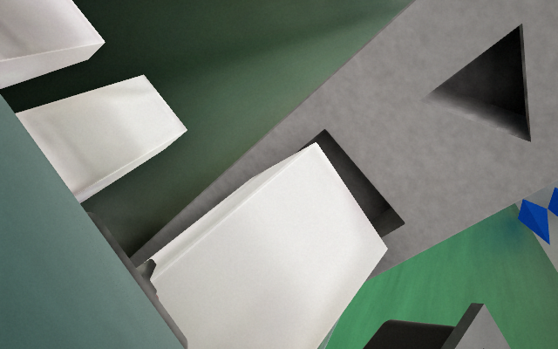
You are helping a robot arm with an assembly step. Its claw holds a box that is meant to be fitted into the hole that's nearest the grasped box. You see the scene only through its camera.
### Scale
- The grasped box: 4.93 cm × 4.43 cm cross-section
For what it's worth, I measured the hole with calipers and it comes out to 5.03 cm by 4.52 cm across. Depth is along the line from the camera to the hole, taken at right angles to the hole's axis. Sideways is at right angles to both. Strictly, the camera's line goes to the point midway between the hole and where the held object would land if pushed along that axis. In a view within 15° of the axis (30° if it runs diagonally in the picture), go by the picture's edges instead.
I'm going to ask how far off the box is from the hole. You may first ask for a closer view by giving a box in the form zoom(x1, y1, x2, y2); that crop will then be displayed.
zoom(140, 20, 450, 330)
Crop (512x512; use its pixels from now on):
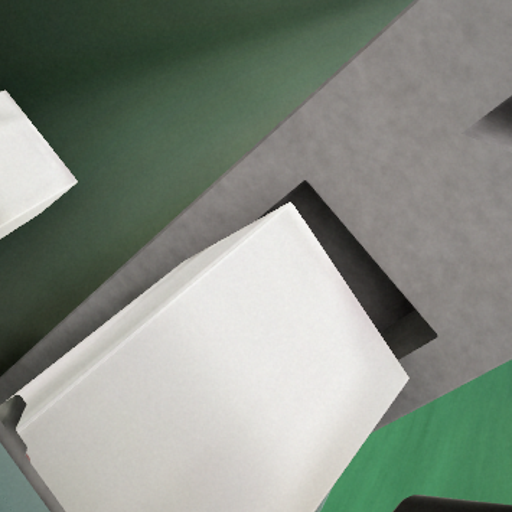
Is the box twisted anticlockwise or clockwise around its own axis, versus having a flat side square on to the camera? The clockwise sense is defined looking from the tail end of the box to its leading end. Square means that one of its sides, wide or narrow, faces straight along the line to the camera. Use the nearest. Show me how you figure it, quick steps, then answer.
Across its leading end, its midline runs from (231,234) to (342,396)
Square to the camera, that would run from (217,247) to (360,387)
So it's rolled about 17° clockwise
=> clockwise
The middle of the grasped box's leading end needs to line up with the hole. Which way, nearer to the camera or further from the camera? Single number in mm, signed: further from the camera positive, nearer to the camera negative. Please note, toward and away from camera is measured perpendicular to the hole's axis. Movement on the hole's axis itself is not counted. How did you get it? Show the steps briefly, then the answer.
Leading end at (287,316), hole at (306,304)
Gap along the axis ≈ 10.1 mm
Pushed straight in, it lands at (300,298)
Its miss has a component of 0.9 px nearer to the camera
Scale that way ≈ 3.26 px/mm
Offset = 0.9 / 3.26 = 0.3 mm
=> 0.3
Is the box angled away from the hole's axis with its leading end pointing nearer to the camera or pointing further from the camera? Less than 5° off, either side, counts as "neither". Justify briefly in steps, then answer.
If it were straight, the box would be seen about 34° from end-on
It's seen about 48° from end-on
Its tail end leans 48 - 34 = 14° further from the camera, so its leading end points nearer to the camera
=> nearer
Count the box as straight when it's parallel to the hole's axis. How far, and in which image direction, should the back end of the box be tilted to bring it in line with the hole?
6° to the right
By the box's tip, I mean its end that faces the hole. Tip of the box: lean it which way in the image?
Left
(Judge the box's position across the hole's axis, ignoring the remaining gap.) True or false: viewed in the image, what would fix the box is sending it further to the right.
True
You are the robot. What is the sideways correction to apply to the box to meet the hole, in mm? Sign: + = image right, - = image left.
+2.1 mm
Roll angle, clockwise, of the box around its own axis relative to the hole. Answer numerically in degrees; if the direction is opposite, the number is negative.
7
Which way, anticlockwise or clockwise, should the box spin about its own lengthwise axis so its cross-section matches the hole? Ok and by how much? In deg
7° anticlockwise
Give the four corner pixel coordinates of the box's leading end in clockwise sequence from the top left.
(182,262), (291,201), (410,379), (284,410)
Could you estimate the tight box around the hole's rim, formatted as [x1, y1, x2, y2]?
[189, 179, 439, 412]
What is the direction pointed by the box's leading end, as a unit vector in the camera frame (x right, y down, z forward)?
[0.58, -0.48, 0.66]
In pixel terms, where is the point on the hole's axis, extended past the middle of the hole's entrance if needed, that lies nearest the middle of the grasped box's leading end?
(294,322)
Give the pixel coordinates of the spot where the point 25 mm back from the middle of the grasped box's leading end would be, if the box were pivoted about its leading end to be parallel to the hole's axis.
(250,368)
